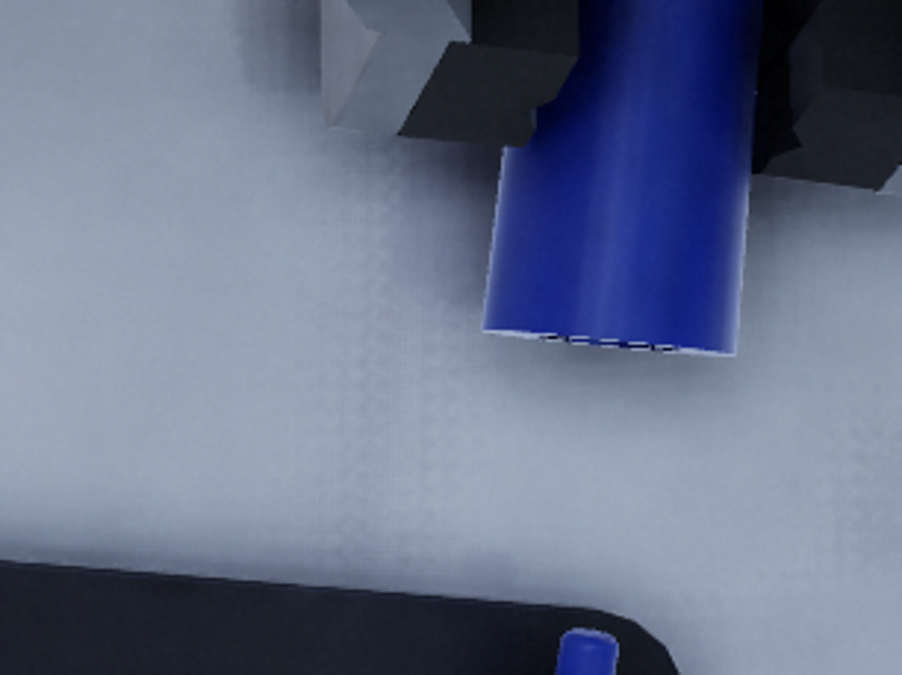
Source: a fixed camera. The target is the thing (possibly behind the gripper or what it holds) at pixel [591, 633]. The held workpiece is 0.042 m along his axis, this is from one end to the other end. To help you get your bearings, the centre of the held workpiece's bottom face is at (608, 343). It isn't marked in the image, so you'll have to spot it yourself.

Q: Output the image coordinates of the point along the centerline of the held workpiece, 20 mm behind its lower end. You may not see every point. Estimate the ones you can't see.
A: (635, 72)

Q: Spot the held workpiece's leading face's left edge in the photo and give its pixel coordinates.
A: (480, 330)

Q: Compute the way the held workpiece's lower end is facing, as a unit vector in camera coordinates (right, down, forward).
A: [-0.10, 0.99, 0.05]

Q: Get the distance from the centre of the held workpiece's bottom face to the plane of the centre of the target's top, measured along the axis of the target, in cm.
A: 2.18 cm

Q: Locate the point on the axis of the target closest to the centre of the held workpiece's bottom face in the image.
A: (629, 345)

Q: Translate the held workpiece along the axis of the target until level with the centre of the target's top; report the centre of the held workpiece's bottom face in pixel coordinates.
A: (569, 631)

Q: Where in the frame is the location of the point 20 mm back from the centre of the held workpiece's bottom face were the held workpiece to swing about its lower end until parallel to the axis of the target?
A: (644, 73)

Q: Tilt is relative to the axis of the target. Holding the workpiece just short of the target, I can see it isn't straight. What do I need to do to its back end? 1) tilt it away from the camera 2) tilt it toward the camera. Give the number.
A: 2

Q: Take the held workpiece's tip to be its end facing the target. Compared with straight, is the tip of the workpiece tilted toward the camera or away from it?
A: The tip is tilted 8° toward the camera.
